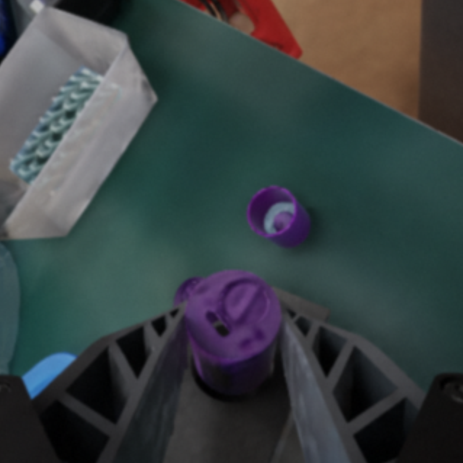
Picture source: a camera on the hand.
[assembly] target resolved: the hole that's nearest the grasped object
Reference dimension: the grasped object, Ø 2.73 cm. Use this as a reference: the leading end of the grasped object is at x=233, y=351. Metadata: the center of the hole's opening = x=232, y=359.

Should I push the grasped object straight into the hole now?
Not yet. Tilt the grasped object's back end 11° away from the viewer, pivoting on its leading end. Move the grasped object 0.7 mm to the left. Then push it straight in.

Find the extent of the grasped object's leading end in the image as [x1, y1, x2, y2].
[194, 314, 273, 394]

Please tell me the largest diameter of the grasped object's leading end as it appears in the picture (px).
81 px

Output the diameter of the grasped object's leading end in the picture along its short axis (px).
79 px

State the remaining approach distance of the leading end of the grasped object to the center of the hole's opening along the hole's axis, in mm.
4.0 mm

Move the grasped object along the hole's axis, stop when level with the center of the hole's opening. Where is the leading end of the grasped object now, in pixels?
x=234, y=358

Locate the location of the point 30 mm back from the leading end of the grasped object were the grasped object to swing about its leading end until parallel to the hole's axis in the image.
x=233, y=293
